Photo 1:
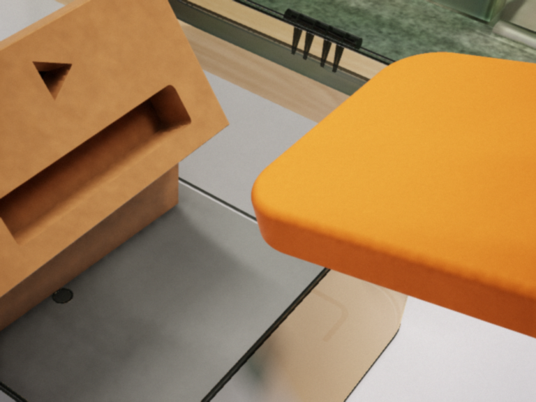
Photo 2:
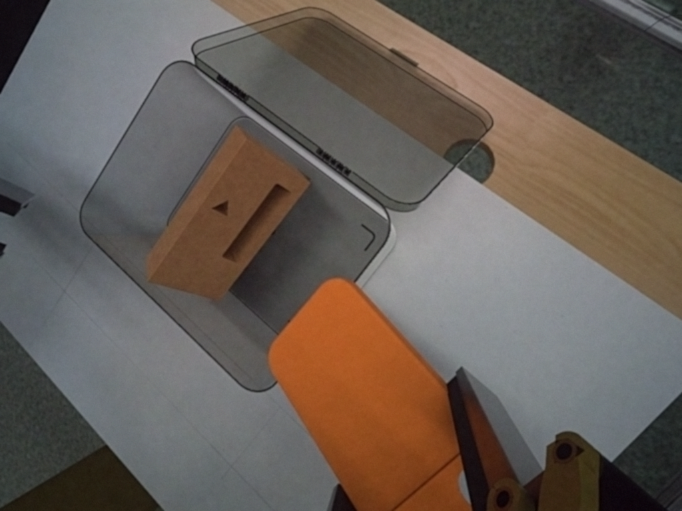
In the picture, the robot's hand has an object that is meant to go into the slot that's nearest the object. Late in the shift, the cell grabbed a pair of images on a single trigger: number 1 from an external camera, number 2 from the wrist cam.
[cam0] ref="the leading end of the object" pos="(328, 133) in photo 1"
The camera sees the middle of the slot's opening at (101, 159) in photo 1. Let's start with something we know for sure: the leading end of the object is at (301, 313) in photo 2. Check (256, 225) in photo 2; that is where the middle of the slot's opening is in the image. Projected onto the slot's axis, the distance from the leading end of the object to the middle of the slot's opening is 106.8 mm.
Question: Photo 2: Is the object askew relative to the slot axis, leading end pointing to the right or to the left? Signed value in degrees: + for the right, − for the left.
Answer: -9
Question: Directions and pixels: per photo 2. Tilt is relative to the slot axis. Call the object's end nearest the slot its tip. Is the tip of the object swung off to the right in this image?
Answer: No.
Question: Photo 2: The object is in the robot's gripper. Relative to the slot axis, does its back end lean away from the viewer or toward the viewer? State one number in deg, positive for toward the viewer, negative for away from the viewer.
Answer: -14
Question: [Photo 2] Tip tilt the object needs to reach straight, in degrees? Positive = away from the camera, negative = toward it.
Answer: +14°
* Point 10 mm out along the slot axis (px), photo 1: (116, 157)
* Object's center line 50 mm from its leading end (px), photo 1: (519, 174)
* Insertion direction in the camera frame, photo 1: [-0.66, 0.02, 0.75]
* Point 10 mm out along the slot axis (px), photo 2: (259, 231)
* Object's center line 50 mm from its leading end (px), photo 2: (351, 381)
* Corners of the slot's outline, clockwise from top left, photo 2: (276, 182), (291, 192), (237, 263), (221, 257)
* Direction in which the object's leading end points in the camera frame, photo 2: [-0.60, -0.65, 0.46]
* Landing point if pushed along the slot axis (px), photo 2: (256, 224)
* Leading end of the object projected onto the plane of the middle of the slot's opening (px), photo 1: (102, 159)
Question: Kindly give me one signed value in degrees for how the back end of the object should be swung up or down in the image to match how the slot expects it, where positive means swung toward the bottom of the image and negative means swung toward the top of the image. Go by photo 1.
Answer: -15°
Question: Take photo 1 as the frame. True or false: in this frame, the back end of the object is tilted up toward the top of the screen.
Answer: False
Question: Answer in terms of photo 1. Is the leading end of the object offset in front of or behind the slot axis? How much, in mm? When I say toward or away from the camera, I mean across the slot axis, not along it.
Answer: 0 mm
